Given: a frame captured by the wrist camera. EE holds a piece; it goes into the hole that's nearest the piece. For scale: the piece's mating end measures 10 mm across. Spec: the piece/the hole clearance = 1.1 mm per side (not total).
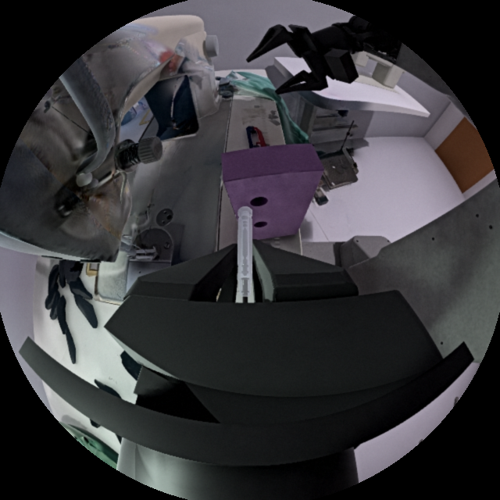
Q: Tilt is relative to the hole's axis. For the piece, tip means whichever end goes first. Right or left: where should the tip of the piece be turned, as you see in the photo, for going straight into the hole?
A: left

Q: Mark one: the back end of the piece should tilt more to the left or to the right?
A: right

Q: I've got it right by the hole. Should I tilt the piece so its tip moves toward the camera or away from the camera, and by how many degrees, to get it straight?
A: Tip toward the camera, 2°

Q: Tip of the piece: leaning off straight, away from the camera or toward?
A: Away

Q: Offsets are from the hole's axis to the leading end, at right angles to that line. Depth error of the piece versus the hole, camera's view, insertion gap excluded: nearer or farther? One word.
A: farther

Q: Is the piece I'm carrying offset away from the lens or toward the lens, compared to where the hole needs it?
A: It's offset away from the lens.

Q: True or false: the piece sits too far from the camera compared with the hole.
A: True

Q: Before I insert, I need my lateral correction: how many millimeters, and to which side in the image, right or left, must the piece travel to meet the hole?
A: 10 mm, right

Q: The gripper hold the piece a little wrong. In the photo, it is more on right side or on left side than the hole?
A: Left side
